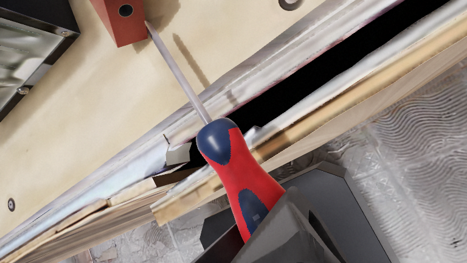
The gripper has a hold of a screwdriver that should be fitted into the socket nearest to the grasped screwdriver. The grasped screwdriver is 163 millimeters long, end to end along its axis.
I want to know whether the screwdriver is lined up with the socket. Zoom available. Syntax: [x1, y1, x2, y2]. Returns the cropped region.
[80, 0, 180, 100]
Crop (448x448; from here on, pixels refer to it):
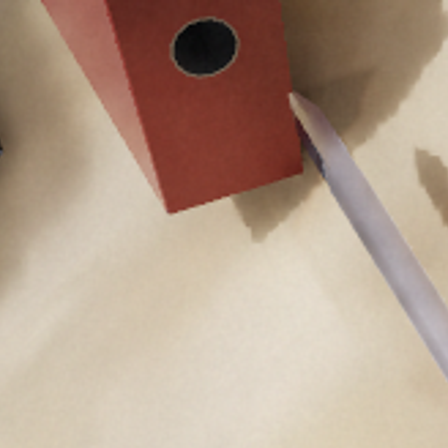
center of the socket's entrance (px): [205, 48]
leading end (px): [291, 94]
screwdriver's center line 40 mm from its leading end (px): [444, 339]
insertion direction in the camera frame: [-0.54, -0.80, 0.25]
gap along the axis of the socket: 8.9 mm
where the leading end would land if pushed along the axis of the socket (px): [259, 45]

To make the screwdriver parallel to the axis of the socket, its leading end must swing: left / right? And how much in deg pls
left, 1°

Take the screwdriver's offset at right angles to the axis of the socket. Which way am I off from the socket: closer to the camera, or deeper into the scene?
Deeper into the scene.

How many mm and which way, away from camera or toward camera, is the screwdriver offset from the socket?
3.7 mm away from the camera.

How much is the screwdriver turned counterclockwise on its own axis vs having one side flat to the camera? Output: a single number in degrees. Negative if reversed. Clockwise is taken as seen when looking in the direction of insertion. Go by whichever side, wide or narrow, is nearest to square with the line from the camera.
-22
